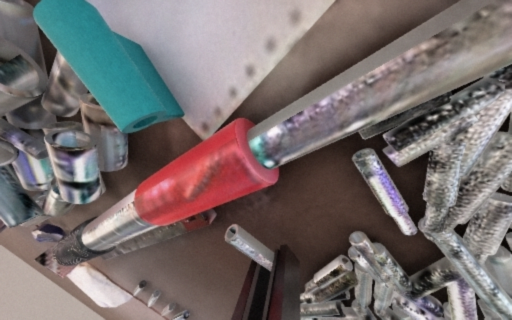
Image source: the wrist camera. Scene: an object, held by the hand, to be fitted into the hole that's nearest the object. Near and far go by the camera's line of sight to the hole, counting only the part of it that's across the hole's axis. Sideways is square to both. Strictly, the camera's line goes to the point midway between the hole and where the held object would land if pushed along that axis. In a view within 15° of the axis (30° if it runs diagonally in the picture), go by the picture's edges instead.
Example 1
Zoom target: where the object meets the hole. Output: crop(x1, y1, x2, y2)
crop(70, 40, 350, 320)
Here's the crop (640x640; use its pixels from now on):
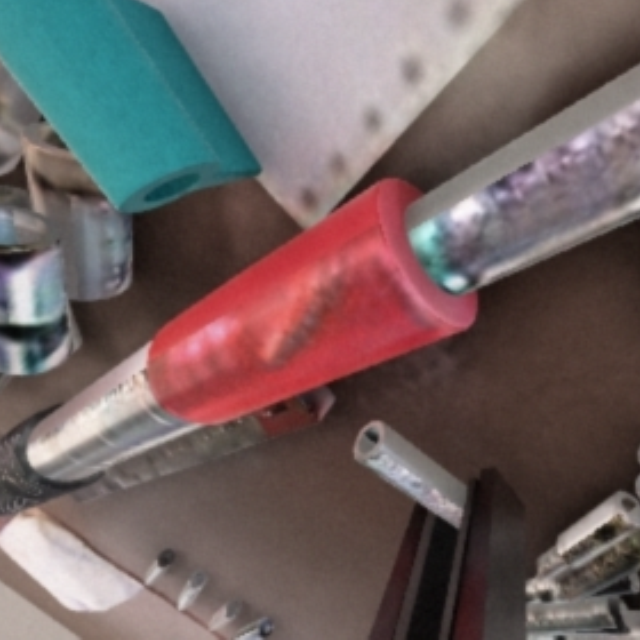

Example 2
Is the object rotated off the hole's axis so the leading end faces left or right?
Left

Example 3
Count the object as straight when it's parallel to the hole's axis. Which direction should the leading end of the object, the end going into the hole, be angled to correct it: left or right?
right

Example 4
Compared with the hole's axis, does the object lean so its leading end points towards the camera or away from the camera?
Towards

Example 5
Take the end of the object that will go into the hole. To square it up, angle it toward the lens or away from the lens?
Away from the lens

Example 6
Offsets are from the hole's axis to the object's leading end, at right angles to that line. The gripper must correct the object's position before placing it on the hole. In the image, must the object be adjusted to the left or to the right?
To the left

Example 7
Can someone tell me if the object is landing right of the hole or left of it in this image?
It's landing right of it.
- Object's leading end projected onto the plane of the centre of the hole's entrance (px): (182, 179)
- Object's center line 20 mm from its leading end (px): (425, 480)
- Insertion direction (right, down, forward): [-0.49, -0.84, -0.23]
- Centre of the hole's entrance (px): (173, 187)
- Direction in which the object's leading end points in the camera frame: [-0.59, -0.67, -0.46]
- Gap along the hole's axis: 60 mm
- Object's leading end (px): (368, 439)
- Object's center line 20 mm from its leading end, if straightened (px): (417, 507)
